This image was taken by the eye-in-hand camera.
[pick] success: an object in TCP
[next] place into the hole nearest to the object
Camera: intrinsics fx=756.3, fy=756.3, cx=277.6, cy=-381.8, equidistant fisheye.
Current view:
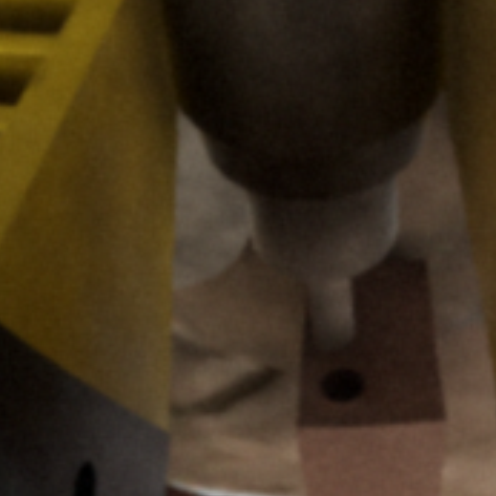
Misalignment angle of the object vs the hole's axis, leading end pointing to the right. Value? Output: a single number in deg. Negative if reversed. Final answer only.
0.0

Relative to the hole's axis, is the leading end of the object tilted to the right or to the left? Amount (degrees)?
0.0°

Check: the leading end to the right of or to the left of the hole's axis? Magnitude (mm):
Left, 0.7 mm

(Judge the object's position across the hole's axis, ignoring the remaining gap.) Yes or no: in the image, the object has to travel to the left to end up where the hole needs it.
No

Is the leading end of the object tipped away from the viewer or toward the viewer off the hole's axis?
Away

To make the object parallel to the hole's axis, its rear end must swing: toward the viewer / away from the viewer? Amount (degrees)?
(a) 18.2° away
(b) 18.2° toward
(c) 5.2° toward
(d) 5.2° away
d

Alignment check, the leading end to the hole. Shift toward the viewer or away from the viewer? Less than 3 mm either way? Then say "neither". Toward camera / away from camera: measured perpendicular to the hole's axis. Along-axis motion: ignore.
Toward

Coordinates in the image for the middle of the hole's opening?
(342, 385)

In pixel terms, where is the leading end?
(334, 337)

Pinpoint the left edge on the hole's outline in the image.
(318, 387)

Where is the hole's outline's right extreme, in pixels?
(366, 382)

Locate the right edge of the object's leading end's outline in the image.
(354, 335)

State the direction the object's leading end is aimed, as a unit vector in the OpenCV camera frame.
[0.08, 1.00, 0.05]

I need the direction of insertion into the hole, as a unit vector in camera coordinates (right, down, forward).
[0.08, 1.00, -0.05]

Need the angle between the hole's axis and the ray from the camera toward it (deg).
34.3°

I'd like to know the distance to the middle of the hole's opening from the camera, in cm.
14.7 cm

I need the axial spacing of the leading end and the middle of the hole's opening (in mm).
1.6 mm

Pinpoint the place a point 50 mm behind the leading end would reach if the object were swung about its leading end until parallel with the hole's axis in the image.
(315, 136)

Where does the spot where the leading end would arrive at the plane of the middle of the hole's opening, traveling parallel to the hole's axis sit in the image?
(334, 341)
